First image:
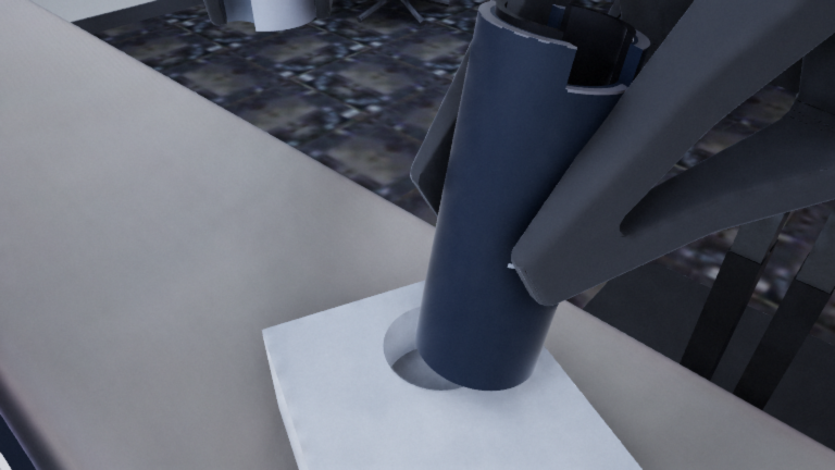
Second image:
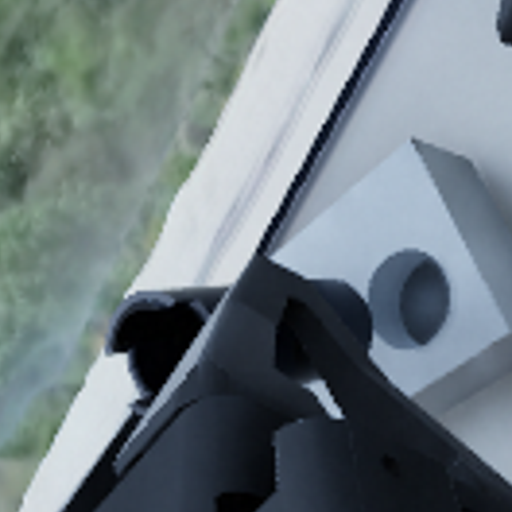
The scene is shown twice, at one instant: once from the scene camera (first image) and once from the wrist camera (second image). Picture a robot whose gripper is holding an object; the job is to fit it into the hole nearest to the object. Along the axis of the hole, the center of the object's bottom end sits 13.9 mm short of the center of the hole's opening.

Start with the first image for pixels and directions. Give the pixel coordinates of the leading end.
x=475, y=346
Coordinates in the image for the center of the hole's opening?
x=439, y=344
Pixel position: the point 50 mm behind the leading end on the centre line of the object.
x=543, y=96
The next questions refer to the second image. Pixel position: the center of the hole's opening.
x=406, y=299
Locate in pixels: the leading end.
x=332, y=327
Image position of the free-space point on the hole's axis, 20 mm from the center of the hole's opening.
x=356, y=293
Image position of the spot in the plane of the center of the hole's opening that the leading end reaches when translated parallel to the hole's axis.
x=367, y=330
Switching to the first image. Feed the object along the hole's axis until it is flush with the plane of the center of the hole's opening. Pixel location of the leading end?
x=470, y=391
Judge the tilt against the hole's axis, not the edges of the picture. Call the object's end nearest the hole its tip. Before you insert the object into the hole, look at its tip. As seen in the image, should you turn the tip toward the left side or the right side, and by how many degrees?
The right side, 7.4 degrees
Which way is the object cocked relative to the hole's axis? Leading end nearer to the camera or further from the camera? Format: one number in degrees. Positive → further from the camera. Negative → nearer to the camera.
-6.4
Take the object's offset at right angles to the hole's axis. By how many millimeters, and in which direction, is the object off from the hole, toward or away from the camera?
11.9 mm toward the camera
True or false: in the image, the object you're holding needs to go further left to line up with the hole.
True
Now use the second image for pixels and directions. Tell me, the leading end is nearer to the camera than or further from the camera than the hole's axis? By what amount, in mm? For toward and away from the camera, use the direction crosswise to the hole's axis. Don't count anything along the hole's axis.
further, 11.1 mm
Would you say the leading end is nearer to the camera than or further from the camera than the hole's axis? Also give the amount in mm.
further, 11.1 mm
